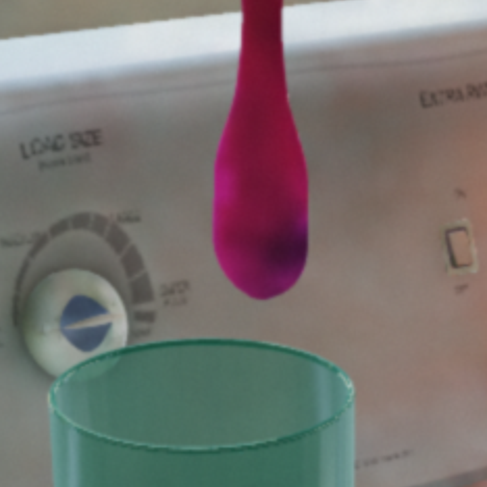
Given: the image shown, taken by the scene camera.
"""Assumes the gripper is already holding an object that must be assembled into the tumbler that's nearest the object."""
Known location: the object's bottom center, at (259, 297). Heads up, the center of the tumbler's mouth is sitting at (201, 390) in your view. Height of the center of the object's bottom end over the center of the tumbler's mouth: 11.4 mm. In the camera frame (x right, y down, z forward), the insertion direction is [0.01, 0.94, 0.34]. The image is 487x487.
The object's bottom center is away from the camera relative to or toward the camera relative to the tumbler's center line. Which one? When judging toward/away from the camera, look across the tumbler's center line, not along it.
Away
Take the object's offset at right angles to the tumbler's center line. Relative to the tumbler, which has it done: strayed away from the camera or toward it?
away
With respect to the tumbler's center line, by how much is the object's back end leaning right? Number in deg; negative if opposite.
1
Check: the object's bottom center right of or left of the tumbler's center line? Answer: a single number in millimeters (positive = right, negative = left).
15.5
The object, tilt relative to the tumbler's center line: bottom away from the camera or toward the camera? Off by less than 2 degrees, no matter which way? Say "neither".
neither
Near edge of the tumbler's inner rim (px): (200, 447)
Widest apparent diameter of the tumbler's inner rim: 291 px
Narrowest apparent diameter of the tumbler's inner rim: 104 px
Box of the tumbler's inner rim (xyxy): [56, 342, 347, 446]
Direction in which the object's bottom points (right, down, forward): [0.00, 0.94, 0.35]
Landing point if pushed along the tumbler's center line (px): (260, 337)
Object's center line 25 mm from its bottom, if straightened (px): (259, 208)
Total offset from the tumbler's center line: 43.1 mm
